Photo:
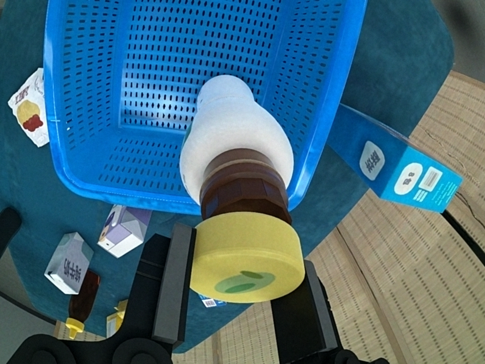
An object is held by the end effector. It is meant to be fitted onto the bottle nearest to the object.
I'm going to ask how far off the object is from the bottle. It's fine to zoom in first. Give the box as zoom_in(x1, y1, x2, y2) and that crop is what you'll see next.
zoom_in(140, 120, 340, 320)
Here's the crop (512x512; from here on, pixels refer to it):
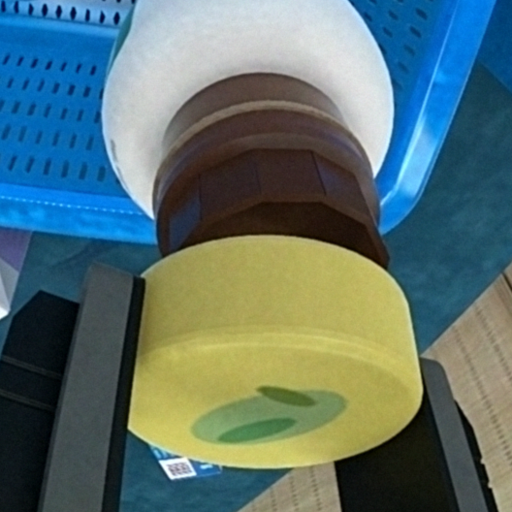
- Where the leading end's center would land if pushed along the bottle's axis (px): x=259, y=283

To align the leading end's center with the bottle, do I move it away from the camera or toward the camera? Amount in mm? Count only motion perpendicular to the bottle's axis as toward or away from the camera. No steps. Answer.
Away, 0.5 mm

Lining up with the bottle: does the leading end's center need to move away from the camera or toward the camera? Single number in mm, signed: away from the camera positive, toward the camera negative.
0.5
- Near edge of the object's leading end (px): x=244, y=230

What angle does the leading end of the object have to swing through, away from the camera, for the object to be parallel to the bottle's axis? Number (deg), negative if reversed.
6

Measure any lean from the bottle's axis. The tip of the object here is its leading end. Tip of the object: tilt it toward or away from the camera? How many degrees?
Away, 6°

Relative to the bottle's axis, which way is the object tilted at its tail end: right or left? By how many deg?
Left, 7 degrees
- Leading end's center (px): x=265, y=324
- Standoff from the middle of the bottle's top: 8.3 mm
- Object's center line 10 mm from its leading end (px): x=265, y=387
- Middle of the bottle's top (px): x=280, y=282
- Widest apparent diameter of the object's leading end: 283 px
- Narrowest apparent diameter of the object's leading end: 159 px
